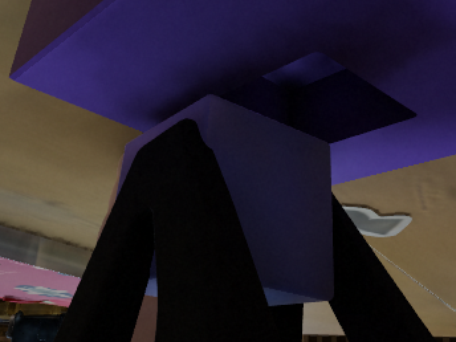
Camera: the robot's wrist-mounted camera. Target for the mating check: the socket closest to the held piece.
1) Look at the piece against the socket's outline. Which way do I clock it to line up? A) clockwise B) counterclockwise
A
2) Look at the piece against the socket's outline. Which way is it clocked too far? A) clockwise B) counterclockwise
B
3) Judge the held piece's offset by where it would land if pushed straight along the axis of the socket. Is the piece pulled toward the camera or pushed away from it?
pushed
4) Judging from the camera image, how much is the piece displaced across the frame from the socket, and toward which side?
15 mm toward the left
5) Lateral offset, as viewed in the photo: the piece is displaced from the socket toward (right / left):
Left
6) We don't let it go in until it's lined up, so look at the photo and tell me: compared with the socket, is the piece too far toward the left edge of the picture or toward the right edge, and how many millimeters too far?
Toward the left edge, 15 mm
